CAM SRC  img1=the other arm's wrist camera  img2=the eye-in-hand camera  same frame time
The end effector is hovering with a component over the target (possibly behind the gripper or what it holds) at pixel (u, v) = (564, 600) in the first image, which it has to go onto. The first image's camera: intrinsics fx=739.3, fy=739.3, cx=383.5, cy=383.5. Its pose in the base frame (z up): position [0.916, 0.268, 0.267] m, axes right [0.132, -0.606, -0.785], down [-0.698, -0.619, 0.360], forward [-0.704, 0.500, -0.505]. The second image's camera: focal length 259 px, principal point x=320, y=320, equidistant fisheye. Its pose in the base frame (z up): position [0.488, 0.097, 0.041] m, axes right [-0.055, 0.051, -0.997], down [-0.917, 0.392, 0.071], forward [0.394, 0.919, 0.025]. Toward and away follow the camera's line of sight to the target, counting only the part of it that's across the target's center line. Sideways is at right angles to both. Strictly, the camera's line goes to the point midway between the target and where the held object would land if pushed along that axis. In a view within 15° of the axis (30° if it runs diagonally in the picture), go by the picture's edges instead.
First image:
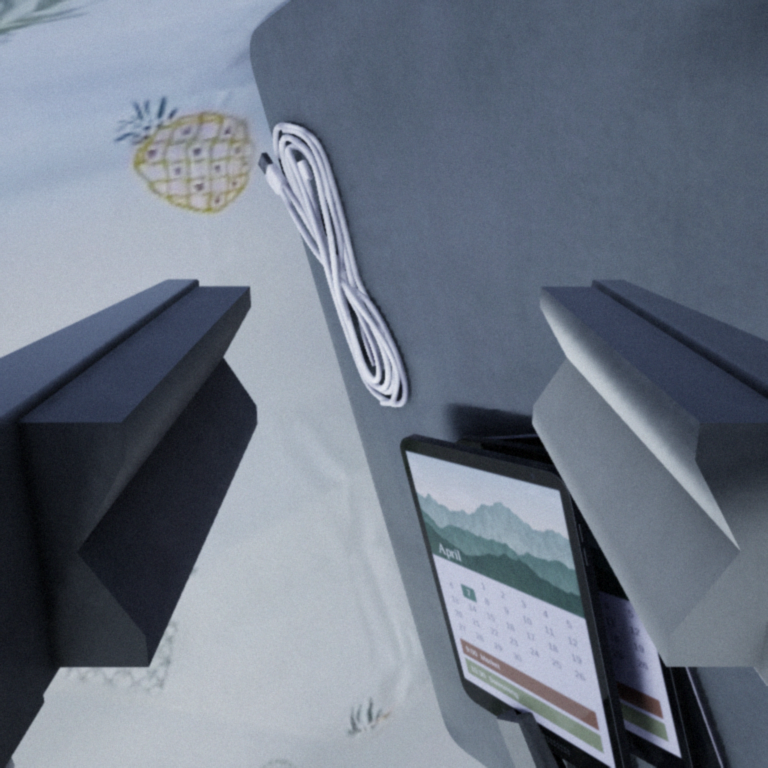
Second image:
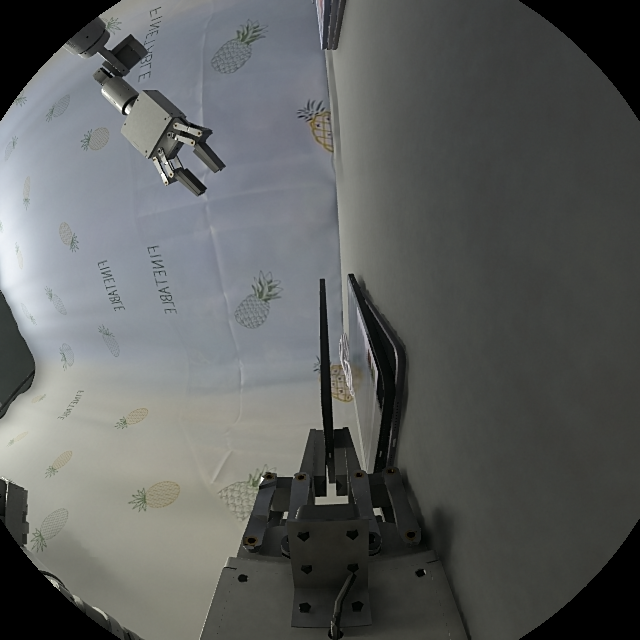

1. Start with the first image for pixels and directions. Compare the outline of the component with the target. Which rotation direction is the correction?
Counterclockwise
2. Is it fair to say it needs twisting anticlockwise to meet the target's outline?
Yes
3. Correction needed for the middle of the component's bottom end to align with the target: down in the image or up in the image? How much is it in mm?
Down, 16.5 mm
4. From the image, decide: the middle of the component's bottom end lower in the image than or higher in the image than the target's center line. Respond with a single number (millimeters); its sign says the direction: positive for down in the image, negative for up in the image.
-16.5
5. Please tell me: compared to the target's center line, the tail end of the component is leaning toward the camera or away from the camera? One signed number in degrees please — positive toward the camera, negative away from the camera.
0.8
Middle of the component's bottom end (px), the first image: x=513, y=601
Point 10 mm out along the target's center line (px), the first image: x=553, y=609
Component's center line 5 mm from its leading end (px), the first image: x=507, y=605
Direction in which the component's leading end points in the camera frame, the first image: [0.78, -0.35, 0.52]
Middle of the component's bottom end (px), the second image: x=330, y=371
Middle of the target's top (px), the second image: x=358, y=368
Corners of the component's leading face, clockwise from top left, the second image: x=324, y=275, x=329, y=361, x=332, y=398, x=336, y=487
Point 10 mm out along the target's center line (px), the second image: x=348, y=369
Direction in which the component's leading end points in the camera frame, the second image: [1.00, -0.06, -0.03]
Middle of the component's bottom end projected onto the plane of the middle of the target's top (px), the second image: x=357, y=369
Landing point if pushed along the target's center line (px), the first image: x=546, y=577
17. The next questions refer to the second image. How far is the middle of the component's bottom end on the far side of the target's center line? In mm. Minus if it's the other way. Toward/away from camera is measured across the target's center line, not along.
16.5
